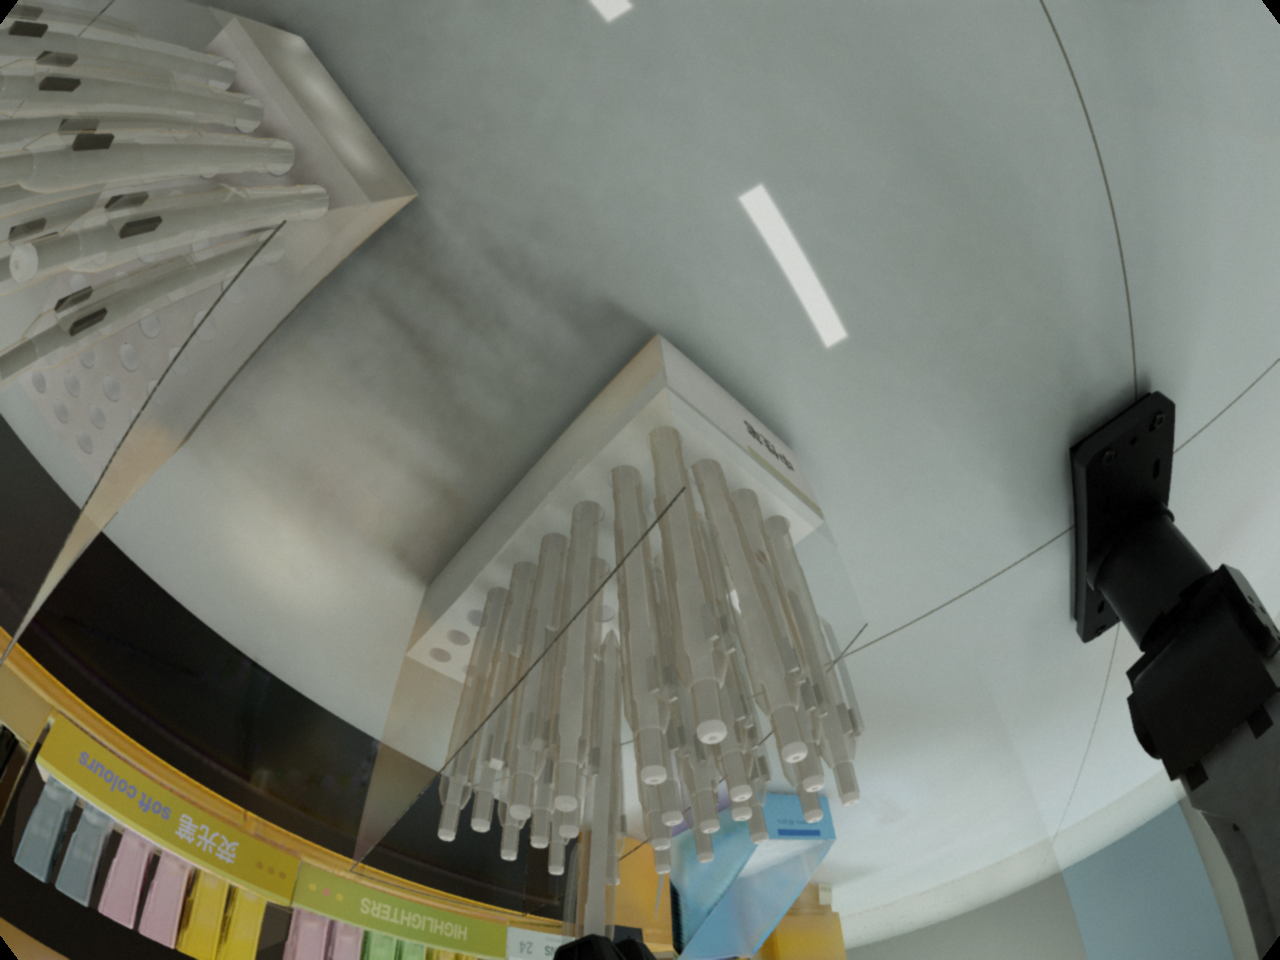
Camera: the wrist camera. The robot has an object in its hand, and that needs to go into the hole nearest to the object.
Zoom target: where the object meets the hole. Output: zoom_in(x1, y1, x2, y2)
zoom_in(520, 560, 680, 720)
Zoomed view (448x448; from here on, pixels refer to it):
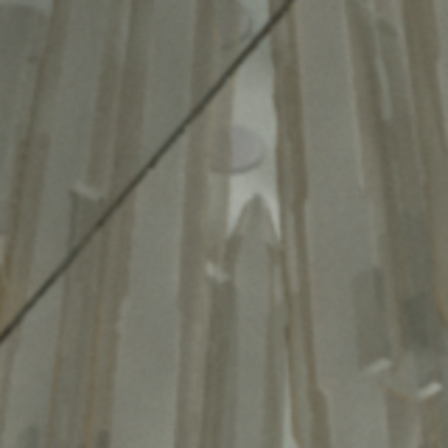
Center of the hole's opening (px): [228, 150]
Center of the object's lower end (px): [257, 194]
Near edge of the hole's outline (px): [228, 127]
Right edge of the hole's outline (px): [263, 151]
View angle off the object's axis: 44.0°
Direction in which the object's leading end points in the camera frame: [0.01, -0.47, 0.88]
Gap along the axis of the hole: 11.0 mm
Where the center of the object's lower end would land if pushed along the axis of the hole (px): [258, 130]
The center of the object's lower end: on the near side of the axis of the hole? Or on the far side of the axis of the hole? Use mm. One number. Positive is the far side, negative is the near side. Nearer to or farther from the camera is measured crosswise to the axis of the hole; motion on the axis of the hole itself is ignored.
-4.4
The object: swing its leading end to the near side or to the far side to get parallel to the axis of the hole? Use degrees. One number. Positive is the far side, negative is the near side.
-7.4
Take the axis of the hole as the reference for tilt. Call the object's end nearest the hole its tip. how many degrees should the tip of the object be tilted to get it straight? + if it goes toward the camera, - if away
+7.4°
